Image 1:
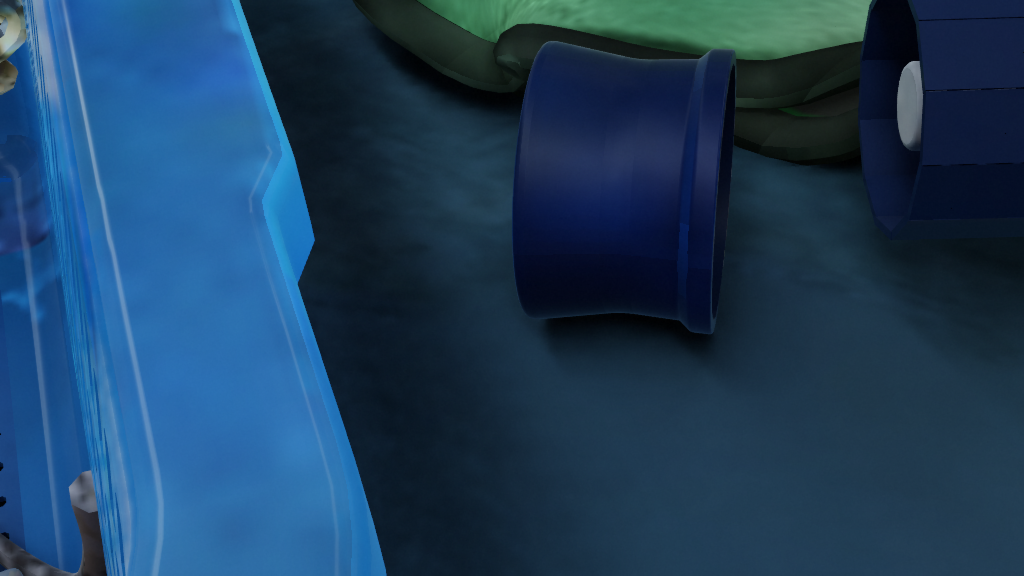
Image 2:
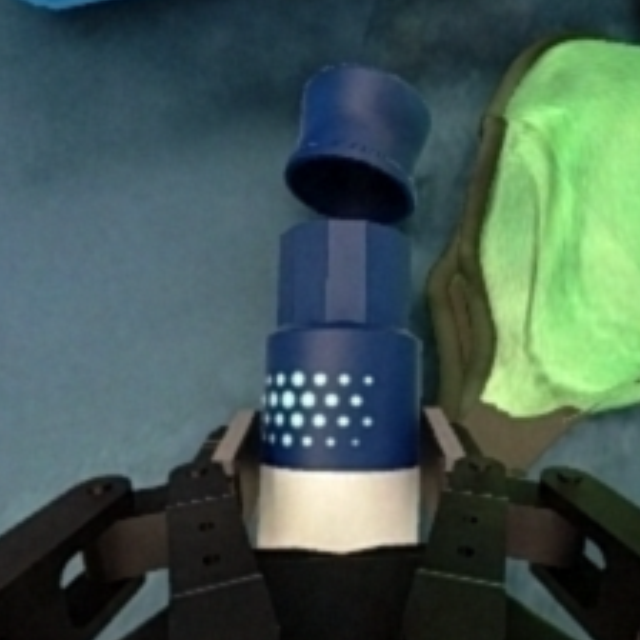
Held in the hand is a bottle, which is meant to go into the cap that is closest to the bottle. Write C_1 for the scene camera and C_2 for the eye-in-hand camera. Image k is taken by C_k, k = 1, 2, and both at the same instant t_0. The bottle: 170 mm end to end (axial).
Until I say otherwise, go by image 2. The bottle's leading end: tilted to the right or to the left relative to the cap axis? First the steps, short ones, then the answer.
Leading end at (345, 243)
50 mm back along its center line: (341, 401)
If it were straight, that would be at (310, 397)
The difference has a component of 31.6 px to the right
At about 3.23 px/mm, that's 31.6 / 3.23 = 9.8 mm
Its rear end leans asin(9.8 / 50) = 11° that way, so its leading end points to the left
=> left
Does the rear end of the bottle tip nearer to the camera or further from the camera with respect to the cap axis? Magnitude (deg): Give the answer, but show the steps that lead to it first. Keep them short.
If it were straight, the bottle would be seen about 68° from end-on
It's seen about 71° from end-on
Its rear end leans 71 - 68 = 3° further from the camera, so its leading end points nearer to the camera
=> 3° further
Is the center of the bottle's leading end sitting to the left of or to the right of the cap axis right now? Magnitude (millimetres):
2.2 mm right
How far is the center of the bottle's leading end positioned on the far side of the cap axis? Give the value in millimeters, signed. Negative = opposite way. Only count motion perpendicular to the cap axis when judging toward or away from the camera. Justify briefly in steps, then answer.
Image 2: leading end at (345, 243), cap at (349, 195)
Image 1: leading end at (887, 107), cap at (724, 193)
Let g be the gap along the axis, d the offset away from image 2's camera, and s the offset to the right in image 2
s ≈ 2.2 mm
In image 2 it looks 14.2 mm out along the axis: 0.89 g + 0.45 d = 14.2
In image 1 it looks -15.1 mm across the axis (down is positive): 0.78 d - 0.63 s = -15.1
Solving: g = 24.8 mm, d = -17.6 mm
=> -17.6
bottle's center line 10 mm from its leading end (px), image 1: (951, 105)
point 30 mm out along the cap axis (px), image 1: (908, 205)
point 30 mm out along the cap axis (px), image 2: (331, 275)
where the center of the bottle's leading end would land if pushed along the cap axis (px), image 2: (361, 171)
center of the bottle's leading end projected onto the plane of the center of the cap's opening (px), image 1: (728, 98)
